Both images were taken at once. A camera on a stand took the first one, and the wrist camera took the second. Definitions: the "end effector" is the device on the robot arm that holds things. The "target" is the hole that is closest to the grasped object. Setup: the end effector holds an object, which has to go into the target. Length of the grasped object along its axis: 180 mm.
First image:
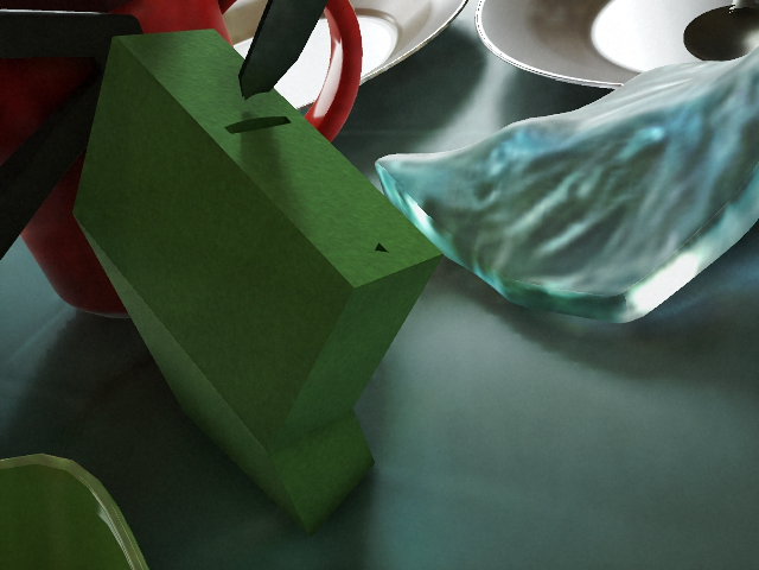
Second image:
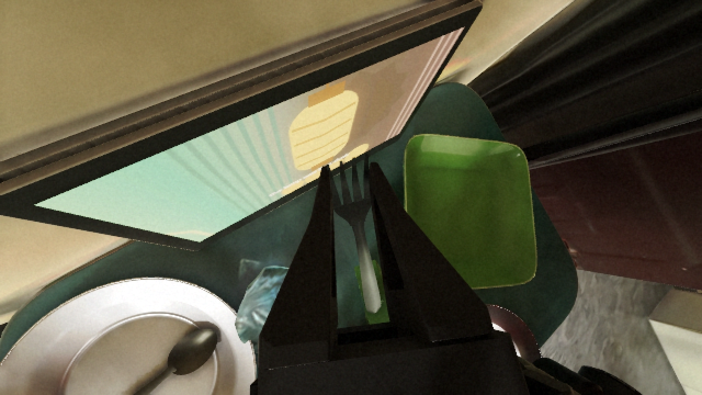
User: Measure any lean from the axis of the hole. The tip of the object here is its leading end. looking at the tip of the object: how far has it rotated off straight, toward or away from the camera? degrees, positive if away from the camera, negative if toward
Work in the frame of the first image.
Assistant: +19°
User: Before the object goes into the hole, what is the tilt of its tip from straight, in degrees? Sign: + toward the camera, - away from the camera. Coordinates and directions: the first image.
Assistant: -19°
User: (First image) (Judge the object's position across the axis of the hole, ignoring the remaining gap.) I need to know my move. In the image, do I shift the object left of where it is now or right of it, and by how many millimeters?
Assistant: Right of it, 3 mm
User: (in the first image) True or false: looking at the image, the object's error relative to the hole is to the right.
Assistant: False
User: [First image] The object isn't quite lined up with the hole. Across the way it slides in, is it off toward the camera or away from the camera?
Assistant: away
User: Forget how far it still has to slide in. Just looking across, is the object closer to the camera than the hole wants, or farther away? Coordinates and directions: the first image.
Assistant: farther away
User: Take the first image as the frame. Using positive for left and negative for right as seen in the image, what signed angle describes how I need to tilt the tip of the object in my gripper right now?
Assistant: -4°
